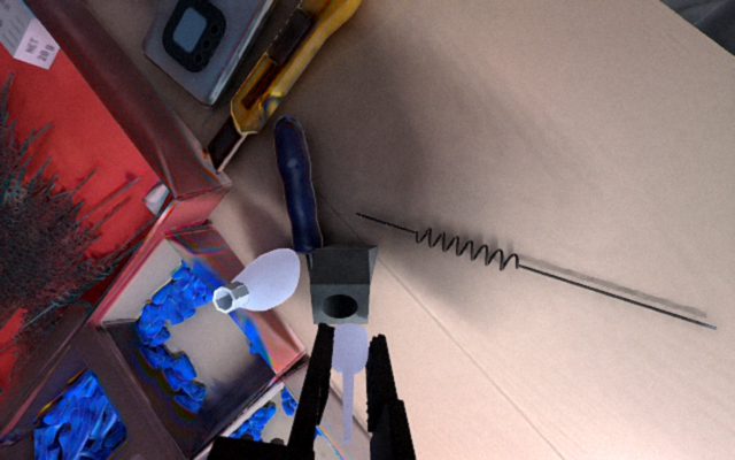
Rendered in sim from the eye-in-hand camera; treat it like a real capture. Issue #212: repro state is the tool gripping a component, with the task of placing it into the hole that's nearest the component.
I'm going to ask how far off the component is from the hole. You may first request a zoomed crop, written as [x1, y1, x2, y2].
[260, 200, 520, 460]
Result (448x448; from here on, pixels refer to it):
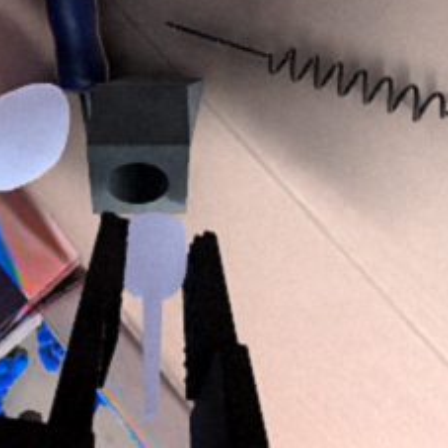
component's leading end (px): x=153, y=233

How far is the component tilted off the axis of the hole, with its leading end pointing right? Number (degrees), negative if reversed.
0
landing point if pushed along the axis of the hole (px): x=154, y=179

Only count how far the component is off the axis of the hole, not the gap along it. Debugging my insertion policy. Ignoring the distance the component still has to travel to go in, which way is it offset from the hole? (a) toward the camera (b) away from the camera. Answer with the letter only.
a

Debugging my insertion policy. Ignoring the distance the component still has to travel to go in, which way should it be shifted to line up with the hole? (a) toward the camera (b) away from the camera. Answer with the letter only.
b
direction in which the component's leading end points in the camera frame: [-0.03, -0.58, 0.82]

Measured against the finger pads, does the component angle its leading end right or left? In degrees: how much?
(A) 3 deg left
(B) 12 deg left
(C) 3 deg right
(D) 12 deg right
A
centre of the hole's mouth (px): x=137, y=184

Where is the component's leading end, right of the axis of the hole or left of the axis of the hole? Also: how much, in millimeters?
right, 5 mm

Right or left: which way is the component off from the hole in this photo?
It's off to the right.
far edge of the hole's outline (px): x=137, y=204

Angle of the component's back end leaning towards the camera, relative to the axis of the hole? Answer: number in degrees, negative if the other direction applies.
1
